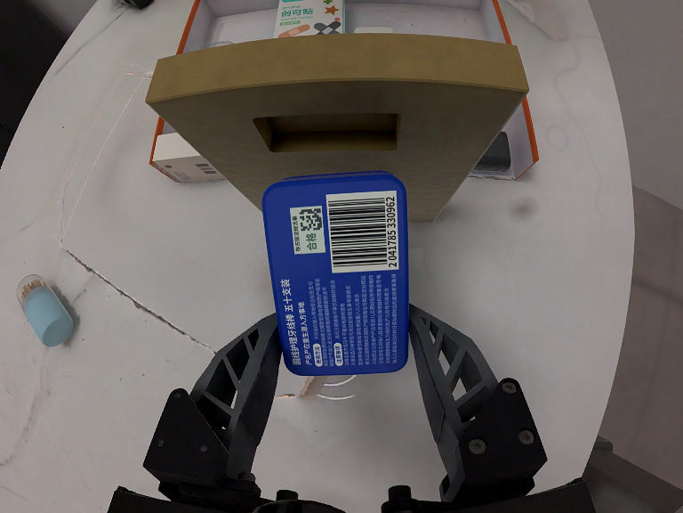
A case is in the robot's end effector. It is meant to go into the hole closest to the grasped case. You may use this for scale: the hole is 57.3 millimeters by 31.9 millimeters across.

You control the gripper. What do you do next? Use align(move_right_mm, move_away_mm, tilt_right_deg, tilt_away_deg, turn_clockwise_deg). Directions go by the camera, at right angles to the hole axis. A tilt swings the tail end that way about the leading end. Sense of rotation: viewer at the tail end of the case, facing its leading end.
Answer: align(-2.5, -6.9, -6, -24, -1)
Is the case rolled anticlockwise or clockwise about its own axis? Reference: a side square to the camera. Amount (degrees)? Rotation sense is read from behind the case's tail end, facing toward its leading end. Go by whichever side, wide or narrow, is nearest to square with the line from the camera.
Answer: 4° anticlockwise
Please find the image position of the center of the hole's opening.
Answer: [329, 134]
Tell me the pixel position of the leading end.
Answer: [333, 174]
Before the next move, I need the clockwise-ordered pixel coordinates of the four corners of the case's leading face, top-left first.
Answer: [266, 182], [282, 177], [389, 169], [398, 172]
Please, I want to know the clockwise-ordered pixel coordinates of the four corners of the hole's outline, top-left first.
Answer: [249, 118], [403, 113], [396, 150], [271, 152]
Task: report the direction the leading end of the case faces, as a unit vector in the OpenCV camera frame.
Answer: [-0.07, -0.96, -0.28]
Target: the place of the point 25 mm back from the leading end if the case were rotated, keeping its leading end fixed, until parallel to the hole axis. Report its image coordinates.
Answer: [332, 233]
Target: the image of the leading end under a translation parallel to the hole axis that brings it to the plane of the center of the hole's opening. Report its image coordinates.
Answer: [334, 141]
